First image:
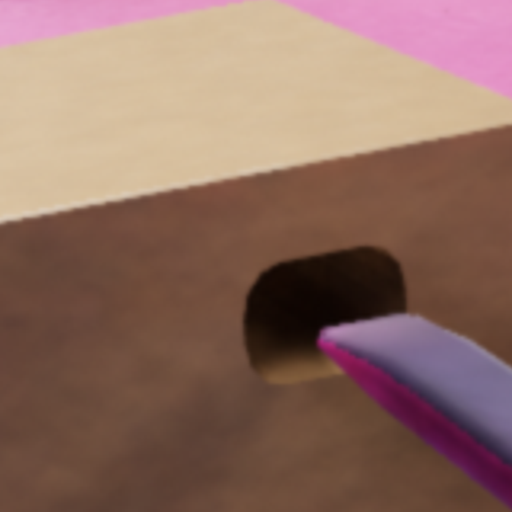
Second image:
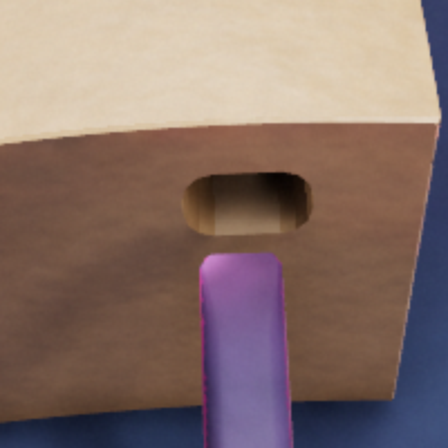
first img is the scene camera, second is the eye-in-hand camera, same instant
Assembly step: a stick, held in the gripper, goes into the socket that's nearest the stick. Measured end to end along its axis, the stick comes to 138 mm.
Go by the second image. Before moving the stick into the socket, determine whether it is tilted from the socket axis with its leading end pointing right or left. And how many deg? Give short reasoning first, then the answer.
Leading end at [240, 256]
10 mm back along its center line: [244, 341]
If it were straight, that would be at [244, 339]
The difference has a component of 0.5 px left
At about 11.67 px/mm, that's 0.5 / 11.67 = 0.0 mm
Its tail end leans asin(0.0 / 10) = 0° that way
Answer: 0°
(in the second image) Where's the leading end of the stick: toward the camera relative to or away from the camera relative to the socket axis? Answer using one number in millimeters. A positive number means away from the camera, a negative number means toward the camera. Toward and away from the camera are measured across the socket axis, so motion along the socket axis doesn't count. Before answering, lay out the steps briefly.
The second image: leading end at [240, 256], socket at [247, 204]
The first image: leading end at [361, 326], socket at [325, 315]
Let g be the gap along the axis, d the offset away from the second image's camera, and s the offset to the right in the second image
s ≈ -0.9 mm
In the second image it looks 4.9 mm out along the axis: 0.74 g + 0.67 d = 4.9
In the first image it looks -0.7 mm across the axis (down is positive): 0.74 d - 0.68 s = -0.7
Solving: g = 8.2 mm, d = -1.8 mm
Answer: -1.8
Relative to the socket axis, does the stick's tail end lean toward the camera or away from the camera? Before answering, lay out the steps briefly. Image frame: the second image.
Leading end at [240, 256]
10 mm back along its center line: [244, 341]
If it were straight, that would be at [244, 339]
The difference has a component of 2.0 px away from the camera
At about 6.47 px/mm, that's 2.0 / 6.47 = 0.3 mm
Its tail end leans asin(0.3 / 10) = 2° that way, so its leading end points toward the camera
Answer: away
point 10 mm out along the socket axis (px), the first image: [385, 355]
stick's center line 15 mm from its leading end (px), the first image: [461, 399]
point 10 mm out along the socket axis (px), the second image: [251, 280]
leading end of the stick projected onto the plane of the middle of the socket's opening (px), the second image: [237, 193]
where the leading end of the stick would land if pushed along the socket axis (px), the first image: [312, 294]
